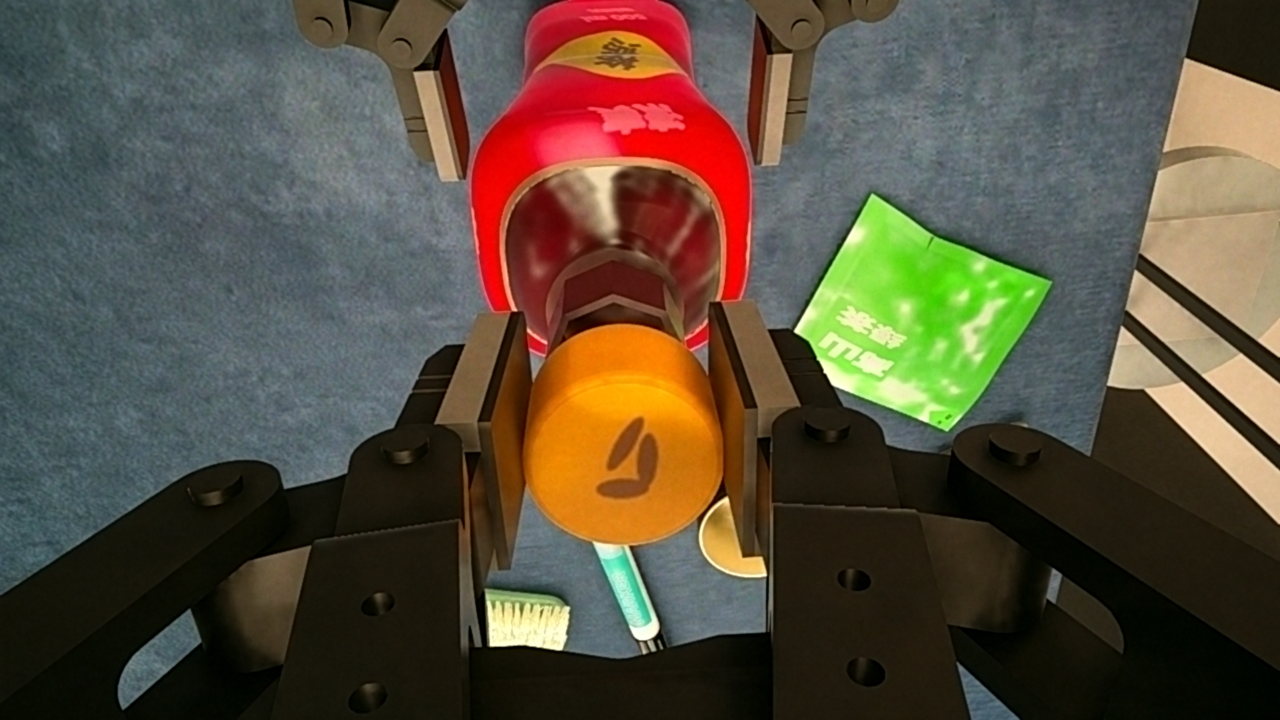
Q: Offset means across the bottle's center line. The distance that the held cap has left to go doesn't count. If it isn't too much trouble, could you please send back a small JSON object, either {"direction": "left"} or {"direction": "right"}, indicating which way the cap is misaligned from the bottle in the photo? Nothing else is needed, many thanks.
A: {"direction": "right"}
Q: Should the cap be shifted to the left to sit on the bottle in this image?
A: Yes
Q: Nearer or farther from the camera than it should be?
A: farther
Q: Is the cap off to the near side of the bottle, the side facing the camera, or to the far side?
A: far
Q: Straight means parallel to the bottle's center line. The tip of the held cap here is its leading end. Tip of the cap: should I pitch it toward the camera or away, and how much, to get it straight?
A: Toward, 6°
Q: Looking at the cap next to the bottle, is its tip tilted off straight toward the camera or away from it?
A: Its tip is tilted off away from the camera.
